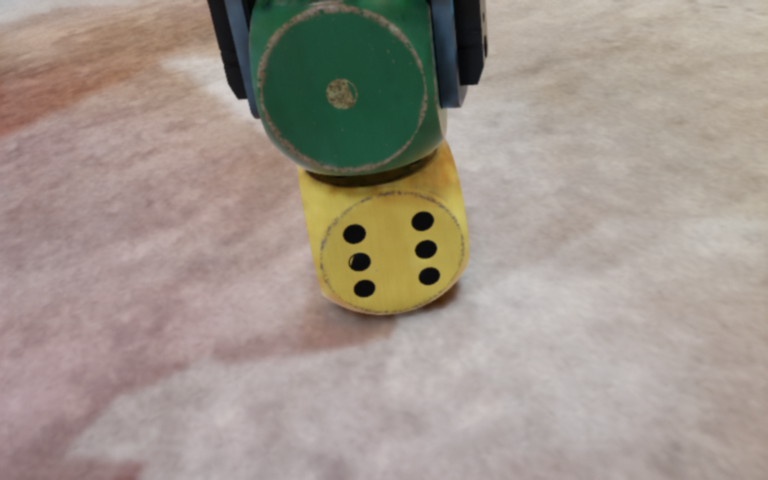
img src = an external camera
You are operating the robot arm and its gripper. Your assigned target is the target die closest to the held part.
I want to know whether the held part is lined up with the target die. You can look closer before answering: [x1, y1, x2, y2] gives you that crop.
[210, 0, 540, 330]
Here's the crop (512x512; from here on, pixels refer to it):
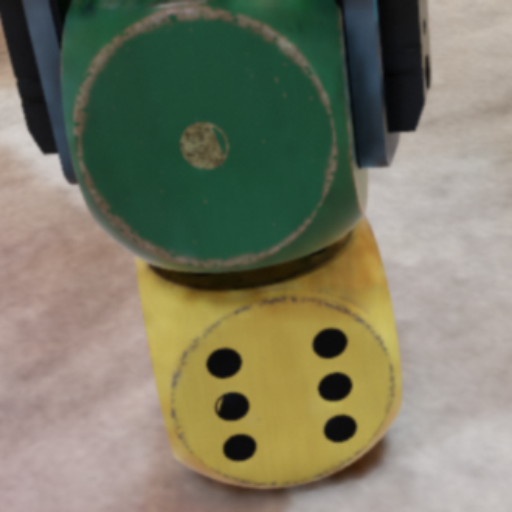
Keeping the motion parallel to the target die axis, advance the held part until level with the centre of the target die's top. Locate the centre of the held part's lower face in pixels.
(248, 246)
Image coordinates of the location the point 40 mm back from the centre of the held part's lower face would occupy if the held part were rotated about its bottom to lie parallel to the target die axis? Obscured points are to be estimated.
(213, 27)
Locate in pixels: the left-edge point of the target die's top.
(136, 251)
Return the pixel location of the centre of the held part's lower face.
(244, 225)
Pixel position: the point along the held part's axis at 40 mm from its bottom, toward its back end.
(214, 22)
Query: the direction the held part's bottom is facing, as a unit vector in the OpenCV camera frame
[0.13, 0.87, 0.48]
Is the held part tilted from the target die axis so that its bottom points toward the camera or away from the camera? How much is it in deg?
toward, 5.4 deg
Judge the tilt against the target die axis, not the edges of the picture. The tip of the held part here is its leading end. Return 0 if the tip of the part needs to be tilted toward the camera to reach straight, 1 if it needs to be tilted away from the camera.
1
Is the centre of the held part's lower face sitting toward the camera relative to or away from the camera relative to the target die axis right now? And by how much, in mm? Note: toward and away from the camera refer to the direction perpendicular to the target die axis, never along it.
toward, 5.6 mm
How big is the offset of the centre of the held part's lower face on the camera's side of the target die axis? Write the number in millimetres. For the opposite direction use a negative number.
5.6
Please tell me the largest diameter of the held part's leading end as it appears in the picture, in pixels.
243 px
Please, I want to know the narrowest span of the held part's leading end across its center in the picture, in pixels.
88 px
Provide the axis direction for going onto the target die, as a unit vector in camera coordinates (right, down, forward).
[0.13, 0.82, 0.56]
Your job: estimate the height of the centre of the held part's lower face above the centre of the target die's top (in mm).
4.8 mm
